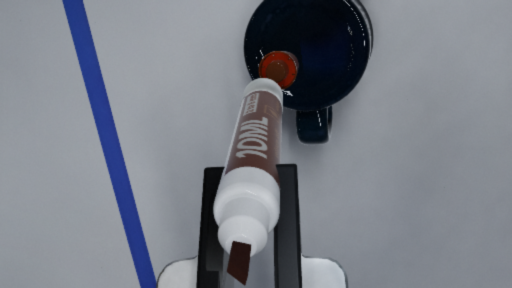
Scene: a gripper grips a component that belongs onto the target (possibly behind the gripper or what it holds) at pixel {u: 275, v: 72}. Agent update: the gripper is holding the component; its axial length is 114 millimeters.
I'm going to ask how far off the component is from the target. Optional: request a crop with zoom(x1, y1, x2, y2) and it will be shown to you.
zoom(220, 20, 330, 130)
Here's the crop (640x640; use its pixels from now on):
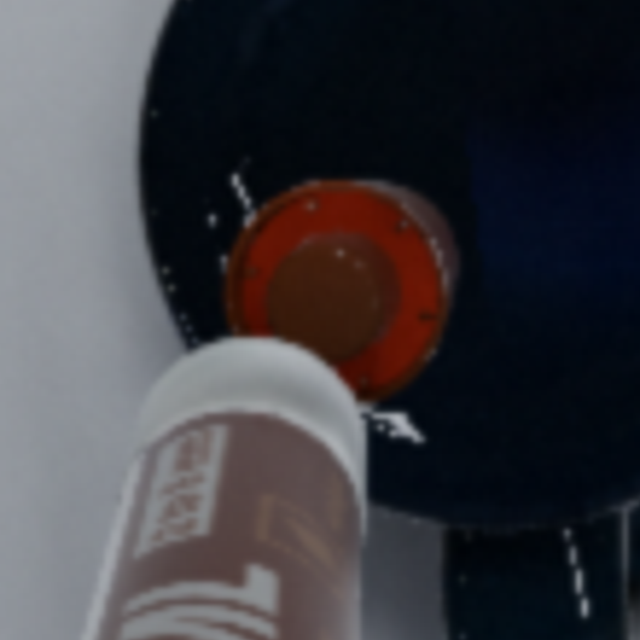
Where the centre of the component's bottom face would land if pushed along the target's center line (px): x=289, y=412

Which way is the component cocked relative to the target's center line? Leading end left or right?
Left

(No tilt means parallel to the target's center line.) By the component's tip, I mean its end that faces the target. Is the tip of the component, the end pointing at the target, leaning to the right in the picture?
No
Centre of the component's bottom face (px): x=251, y=447
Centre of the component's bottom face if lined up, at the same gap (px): x=286, y=332
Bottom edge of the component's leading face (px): x=251, y=554
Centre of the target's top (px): x=323, y=305

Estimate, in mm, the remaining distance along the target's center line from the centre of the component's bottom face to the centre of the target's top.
Unclear when looking along the axis: about 0 to 22 mm. A side view would help.

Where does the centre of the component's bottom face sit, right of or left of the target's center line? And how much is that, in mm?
Left, 2.7 mm

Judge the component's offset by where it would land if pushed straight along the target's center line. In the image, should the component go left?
No

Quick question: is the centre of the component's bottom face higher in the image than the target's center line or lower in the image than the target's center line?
Lower

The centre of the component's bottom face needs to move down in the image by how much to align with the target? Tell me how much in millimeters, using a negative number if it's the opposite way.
-8.9

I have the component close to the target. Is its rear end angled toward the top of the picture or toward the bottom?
Bottom

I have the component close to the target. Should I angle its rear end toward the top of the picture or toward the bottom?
Top
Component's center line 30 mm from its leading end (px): x=229, y=597
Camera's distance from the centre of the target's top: 20.7 cm
